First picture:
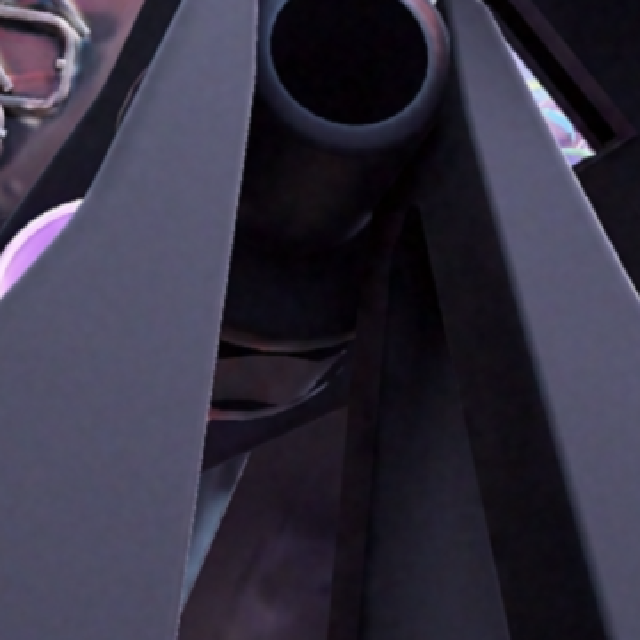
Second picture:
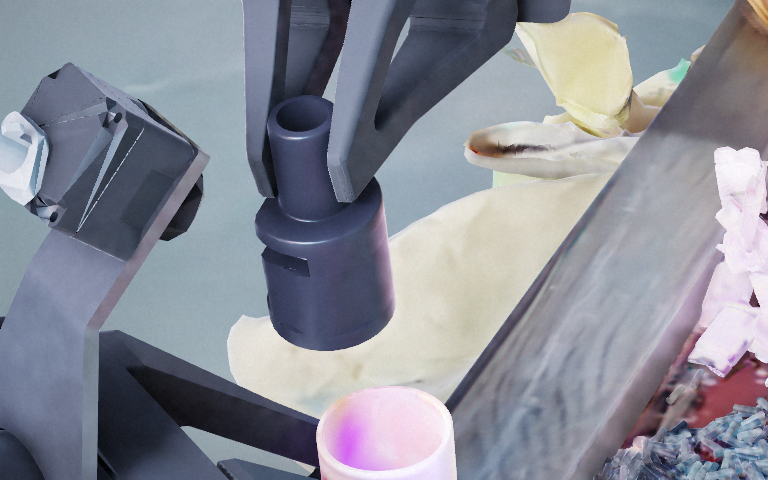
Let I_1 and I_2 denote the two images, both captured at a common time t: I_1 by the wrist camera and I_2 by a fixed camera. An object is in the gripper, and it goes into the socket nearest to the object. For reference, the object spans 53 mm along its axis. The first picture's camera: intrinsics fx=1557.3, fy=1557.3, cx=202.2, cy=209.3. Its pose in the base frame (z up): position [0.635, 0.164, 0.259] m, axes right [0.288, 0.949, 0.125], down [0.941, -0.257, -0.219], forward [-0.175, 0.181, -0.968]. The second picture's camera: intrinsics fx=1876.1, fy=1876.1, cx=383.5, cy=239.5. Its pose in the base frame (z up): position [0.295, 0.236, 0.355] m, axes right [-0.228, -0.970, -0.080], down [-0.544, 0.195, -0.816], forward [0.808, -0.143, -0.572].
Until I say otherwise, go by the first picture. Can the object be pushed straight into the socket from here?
No. Swing the object's upper end 6° toward the bottom of the picture, pivoting on its bottom. Shift the object 8 mm to the left and 1 mm toward the top of the picture. Then slide it straight in.
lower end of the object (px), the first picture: x=227, y=281
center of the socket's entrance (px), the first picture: x=114, y=323
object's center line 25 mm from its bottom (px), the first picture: x=273, y=194
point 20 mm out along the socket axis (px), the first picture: x=128, y=295
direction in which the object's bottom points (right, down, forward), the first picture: [-0.14, 0.33, 0.94]
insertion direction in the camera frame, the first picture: [-0.13, 0.22, 0.97]
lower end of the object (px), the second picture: x=333, y=309
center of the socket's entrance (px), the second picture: x=384, y=428
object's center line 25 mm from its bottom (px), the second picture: x=319, y=221
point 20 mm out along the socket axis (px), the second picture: x=377, y=359
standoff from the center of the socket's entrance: 33 mm
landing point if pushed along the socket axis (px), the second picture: x=347, y=427
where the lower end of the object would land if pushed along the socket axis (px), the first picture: x=186, y=331

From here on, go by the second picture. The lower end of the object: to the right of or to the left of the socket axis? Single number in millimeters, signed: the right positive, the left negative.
-8

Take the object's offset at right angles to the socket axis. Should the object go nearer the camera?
Yes

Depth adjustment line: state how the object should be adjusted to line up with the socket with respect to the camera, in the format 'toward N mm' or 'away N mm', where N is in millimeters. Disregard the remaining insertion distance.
toward 2 mm
